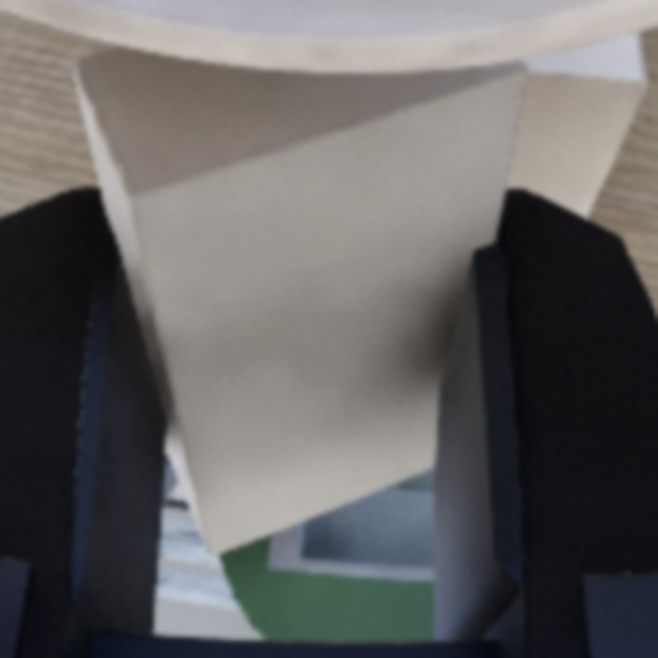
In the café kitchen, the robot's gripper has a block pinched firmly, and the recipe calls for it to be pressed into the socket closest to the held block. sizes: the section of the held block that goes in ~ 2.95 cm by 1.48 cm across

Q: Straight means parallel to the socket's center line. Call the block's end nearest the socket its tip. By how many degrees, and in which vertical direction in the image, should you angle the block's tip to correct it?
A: 12° up

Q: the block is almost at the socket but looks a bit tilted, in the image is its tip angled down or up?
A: its tip is angled down.

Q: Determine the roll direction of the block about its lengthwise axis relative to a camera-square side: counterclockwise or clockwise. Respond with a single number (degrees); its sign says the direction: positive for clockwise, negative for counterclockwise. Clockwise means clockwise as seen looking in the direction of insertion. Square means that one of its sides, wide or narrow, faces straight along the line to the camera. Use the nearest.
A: -23

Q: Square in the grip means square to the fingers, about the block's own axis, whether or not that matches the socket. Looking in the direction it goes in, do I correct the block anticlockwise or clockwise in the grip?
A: clockwise

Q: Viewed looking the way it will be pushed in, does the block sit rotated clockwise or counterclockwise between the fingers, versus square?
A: counterclockwise

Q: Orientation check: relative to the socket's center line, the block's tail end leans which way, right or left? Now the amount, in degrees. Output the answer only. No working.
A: 1 degree right

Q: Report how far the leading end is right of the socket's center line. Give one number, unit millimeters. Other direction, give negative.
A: -14

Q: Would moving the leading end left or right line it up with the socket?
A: Right

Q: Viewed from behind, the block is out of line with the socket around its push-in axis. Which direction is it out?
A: Counterclockwise

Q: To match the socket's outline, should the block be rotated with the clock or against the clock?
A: with

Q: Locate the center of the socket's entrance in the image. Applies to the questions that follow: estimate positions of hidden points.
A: (403, 513)

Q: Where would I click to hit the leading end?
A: (305, 458)

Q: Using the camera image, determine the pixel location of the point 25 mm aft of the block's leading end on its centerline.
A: (302, 342)

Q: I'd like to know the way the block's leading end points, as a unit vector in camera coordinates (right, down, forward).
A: [0.06, 0.71, 0.70]

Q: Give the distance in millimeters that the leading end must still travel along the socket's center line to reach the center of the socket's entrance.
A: Hard to tell when looking along the axis: roughly 22 to 38 mm. A look from the side would help.

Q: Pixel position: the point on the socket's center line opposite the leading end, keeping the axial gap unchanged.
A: (422, 450)
